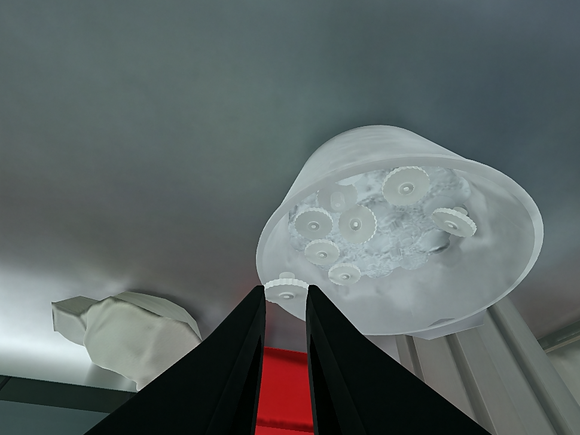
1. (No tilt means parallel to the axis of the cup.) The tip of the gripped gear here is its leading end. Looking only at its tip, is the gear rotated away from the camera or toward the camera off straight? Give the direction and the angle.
Toward the camera, 10°
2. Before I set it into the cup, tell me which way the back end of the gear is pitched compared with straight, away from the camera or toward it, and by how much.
Away from the camera by 10°
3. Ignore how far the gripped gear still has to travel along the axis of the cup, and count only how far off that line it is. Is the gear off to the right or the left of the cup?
It's off to the left.
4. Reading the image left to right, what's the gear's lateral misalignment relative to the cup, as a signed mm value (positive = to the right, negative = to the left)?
-34 mm
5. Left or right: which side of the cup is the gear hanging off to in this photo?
left
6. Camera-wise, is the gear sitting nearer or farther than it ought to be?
nearer
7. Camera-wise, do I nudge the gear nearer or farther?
farther
